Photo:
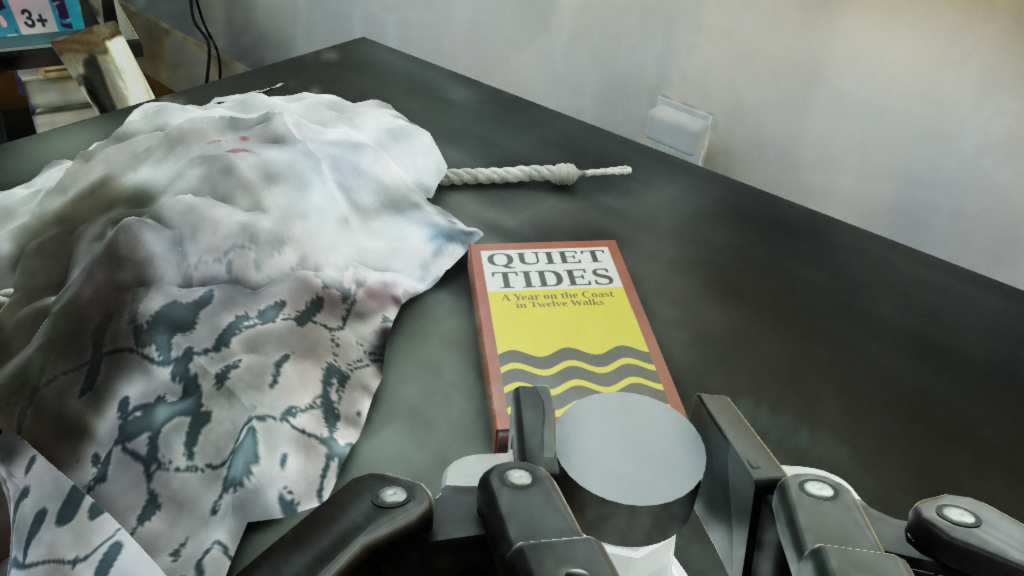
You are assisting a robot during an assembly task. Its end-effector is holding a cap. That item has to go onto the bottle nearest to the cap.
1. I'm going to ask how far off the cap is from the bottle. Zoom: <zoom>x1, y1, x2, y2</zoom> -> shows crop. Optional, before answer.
<zoom>500, 316, 760, 576</zoom>
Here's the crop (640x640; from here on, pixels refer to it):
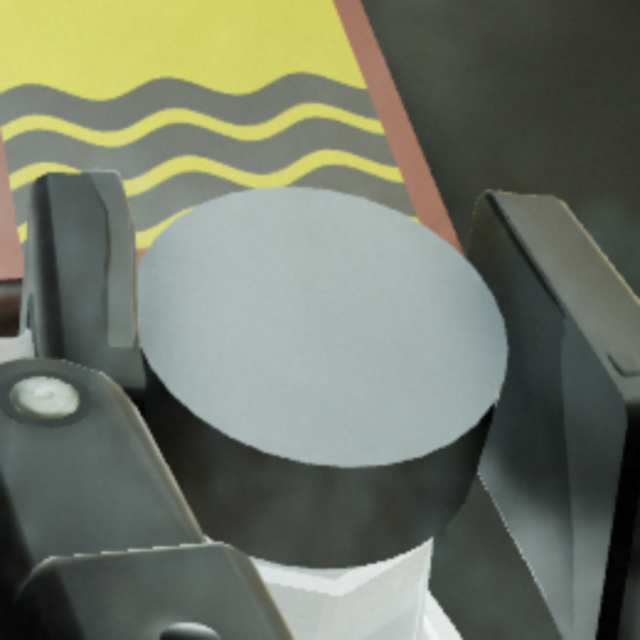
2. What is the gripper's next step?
Shift the cap 3.5 mm toward the viewer. Then push it straight on.
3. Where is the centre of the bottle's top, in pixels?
x=291, y=466
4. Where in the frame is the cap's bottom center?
x=297, y=417
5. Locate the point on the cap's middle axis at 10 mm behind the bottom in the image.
x=314, y=333
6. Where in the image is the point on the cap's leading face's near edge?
x=263, y=561
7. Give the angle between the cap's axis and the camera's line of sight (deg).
42°
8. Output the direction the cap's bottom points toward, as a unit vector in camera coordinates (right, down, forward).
[-0.06, 0.81, 0.58]
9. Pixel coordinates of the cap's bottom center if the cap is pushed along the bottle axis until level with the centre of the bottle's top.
x=293, y=432
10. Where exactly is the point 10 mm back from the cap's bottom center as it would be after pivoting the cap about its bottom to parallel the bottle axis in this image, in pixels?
x=316, y=334
